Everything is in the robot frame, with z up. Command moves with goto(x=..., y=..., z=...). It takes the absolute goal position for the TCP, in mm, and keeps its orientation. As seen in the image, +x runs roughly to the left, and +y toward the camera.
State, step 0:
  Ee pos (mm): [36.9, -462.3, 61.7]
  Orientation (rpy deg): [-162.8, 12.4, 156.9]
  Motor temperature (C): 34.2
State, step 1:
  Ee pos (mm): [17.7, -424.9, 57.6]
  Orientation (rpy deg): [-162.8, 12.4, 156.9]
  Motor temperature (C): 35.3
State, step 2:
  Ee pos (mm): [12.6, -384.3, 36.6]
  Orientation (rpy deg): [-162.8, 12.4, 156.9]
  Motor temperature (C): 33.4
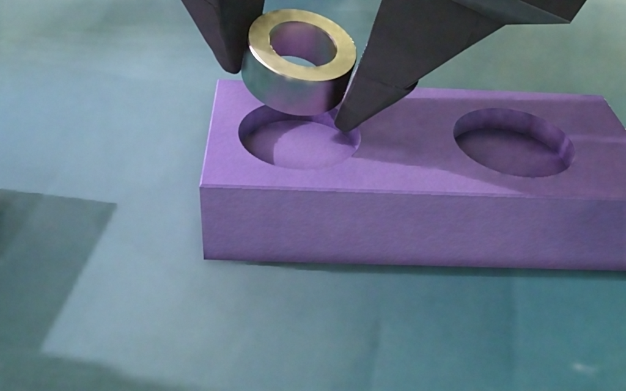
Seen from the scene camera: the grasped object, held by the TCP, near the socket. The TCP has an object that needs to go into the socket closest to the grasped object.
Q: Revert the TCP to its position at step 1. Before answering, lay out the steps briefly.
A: Now at [12.6, -384.3, 36.6]
Move by [5.1, -40.6, 21.0]
x: 12.6 + 5.1 = 17.7
y: -384.3 - 40.6 = -424.9
z: 36.6 + 21.0 = 57.6
=> goto(x=17.7, y=-424.9, z=57.6)
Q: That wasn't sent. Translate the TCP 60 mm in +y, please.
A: goto(x=12.6, y=-324.3, z=36.6)
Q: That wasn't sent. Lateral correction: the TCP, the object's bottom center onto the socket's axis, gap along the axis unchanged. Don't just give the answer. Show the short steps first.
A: Now at [12.6, -384.3, 36.6]
Move by [-1.9, 3.8, 0.0]
x: 12.6 - 1.9 = 10.7
y: -384.3 + 3.8 = -380.5
z: 36.6 + 0.0 = 36.6
=> goto(x=10.7, y=-380.5, z=36.6)
